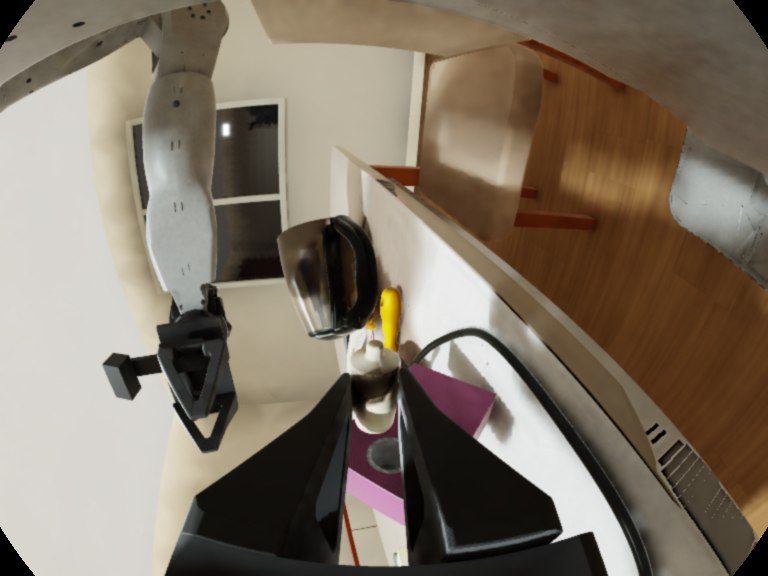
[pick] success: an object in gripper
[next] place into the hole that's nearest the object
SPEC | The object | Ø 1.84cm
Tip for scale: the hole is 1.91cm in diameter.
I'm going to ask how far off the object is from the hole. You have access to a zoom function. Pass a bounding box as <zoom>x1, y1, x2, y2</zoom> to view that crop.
<zoom>260, 290, 490, 520</zoom>
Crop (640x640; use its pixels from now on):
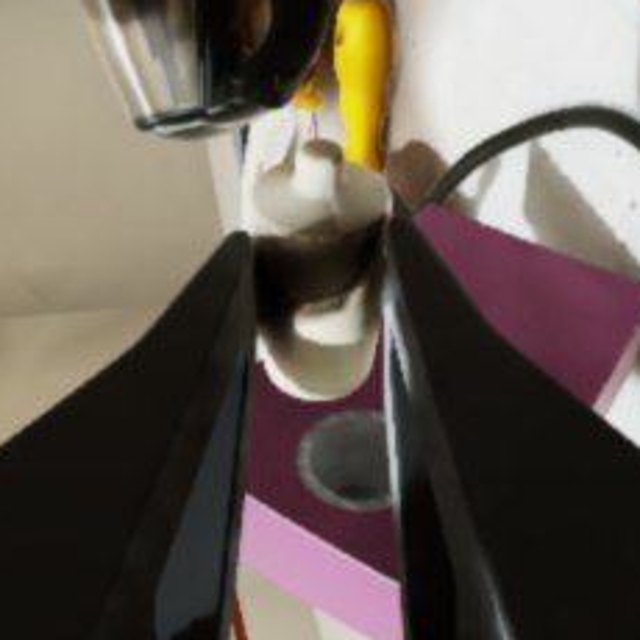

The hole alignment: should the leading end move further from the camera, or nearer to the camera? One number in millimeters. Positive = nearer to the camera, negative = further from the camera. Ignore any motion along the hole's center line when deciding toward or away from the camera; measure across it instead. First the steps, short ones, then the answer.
Leading end at x=317, y=364, hole at x=362, y=458
Gap along the axis ≈ 33.6 mm
Pushed straight in, it lands at x=316, y=488
Its miss has a component of 32.7 px nearer to the camera
Scale that way ≈ 4.41 px/mm
Offset = 32.7 / 4.41 = 7.4 mm
=> -7.4

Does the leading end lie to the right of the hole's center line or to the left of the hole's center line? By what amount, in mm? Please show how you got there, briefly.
Leading end at x=317, y=364, hole at x=362, y=458
Gap along the axis ≈ 33.6 mm
Pushed straight in, it lands at x=316, y=488
Its miss has a component of 44.8 px to the left
Scale that way ≈ 5.69 px/mm
Offset = 44.8 / 5.69 = 7.9 mm
=> 7.9 mm left

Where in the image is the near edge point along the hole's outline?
x=361, y=500

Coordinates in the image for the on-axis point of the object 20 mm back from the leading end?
x=319, y=264

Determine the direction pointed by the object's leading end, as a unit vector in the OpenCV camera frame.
[-0.03, 0.92, 0.39]

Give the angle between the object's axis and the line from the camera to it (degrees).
42

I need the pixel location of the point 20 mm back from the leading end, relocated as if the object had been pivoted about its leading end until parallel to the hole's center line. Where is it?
x=319, y=264
